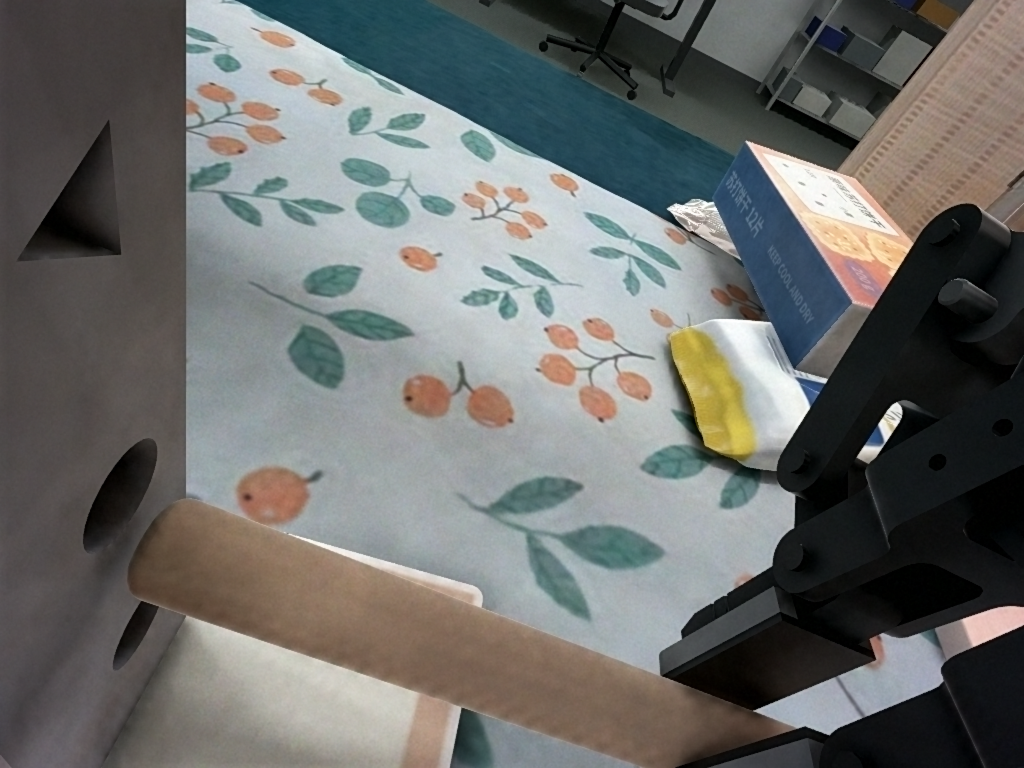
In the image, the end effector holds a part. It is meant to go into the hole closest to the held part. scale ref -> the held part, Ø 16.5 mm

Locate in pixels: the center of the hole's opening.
(123, 494)
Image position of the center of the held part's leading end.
(141, 538)
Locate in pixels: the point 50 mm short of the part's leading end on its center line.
(427, 640)
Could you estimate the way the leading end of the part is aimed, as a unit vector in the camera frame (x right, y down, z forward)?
[-0.87, -0.43, -0.23]
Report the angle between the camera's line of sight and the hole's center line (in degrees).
72 deg
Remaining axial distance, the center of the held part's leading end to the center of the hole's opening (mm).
3 mm
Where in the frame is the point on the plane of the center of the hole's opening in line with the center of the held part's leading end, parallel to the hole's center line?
(125, 532)
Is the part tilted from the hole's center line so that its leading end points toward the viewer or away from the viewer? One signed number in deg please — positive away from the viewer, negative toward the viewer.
-6
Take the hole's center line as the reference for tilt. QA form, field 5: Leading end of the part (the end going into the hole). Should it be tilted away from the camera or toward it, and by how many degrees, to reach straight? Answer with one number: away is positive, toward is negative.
6°
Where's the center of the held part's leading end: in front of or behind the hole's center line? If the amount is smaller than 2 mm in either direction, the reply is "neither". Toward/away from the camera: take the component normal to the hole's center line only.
behind
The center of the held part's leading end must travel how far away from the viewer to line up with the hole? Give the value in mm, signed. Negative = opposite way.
-9
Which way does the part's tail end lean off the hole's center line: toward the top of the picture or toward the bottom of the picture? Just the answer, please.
down
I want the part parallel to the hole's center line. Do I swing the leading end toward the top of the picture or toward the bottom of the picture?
down
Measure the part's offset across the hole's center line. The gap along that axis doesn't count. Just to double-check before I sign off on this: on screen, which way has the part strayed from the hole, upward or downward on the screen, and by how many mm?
Downward, 5 mm
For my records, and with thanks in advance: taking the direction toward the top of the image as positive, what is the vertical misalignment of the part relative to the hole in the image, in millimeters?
-5 mm
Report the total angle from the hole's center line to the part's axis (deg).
7 deg
